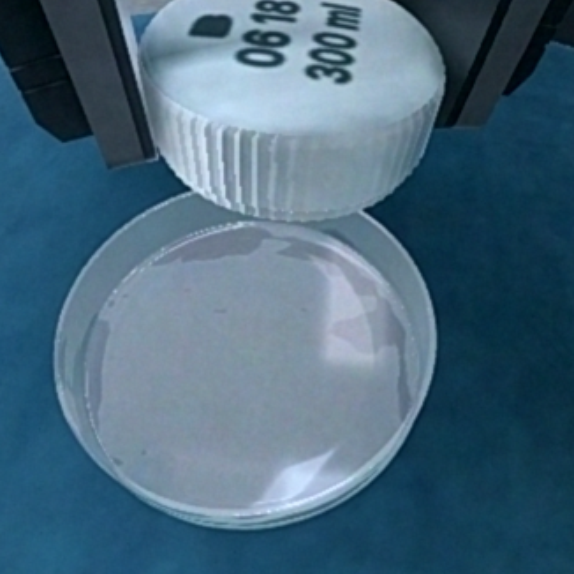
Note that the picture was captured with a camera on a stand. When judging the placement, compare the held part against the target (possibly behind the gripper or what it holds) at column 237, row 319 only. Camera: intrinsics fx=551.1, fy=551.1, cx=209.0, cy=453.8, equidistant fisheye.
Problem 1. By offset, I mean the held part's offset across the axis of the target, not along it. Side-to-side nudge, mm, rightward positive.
-11.8 mm
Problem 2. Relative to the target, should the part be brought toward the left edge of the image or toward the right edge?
It should be brought toward the left edge.
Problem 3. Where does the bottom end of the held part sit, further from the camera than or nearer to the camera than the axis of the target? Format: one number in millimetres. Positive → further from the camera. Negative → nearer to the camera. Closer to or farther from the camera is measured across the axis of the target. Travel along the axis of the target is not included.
24.5
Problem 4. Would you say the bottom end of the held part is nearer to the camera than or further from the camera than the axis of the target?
further
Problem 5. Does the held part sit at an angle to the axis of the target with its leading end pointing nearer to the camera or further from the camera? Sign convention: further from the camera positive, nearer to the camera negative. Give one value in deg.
6.1
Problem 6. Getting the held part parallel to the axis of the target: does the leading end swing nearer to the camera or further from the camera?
nearer
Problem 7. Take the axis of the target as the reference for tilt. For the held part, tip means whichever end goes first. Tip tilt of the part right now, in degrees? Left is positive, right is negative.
+5.0°
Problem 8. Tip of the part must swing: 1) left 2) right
2
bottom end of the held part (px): (288, 123)
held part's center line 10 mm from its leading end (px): (290, 75)
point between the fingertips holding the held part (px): (288, 69)
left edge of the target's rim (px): (58, 346)
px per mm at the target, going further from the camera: 5.6
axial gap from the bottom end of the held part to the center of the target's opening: 16.4 mm
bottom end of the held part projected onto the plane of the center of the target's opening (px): (294, 195)
